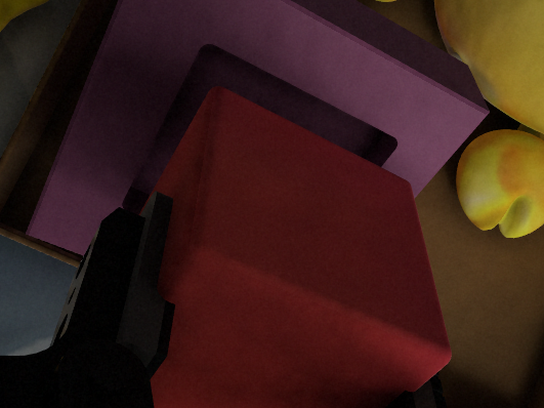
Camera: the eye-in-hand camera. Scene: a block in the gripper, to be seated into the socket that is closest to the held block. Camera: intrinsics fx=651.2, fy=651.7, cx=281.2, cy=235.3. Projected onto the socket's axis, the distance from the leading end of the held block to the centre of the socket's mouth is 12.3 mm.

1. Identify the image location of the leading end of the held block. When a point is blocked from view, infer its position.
[261, 213]
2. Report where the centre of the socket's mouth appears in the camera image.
[254, 176]
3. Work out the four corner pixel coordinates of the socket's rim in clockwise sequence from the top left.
[204, 39], [401, 141], [292, 278], [119, 208]
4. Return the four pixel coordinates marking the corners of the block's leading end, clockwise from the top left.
[214, 78], [413, 180], [296, 312], [121, 243]
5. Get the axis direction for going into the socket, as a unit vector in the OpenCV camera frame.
[0.00, -0.65, 0.76]
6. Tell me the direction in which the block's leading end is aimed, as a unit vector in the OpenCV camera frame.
[-0.01, -0.65, 0.76]
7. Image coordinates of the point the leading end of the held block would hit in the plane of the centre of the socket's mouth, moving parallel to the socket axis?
[263, 181]
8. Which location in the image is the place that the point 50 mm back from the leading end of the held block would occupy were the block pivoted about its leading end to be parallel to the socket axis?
[254, 392]
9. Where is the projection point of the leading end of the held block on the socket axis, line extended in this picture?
[252, 207]
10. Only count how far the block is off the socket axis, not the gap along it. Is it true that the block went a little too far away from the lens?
Yes
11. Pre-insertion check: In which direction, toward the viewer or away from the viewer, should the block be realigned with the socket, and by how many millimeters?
Toward the viewer, 2 mm
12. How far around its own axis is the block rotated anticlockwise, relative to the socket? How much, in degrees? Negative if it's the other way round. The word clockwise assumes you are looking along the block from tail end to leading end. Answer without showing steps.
-1
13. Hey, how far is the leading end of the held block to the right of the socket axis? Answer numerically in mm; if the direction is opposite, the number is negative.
2
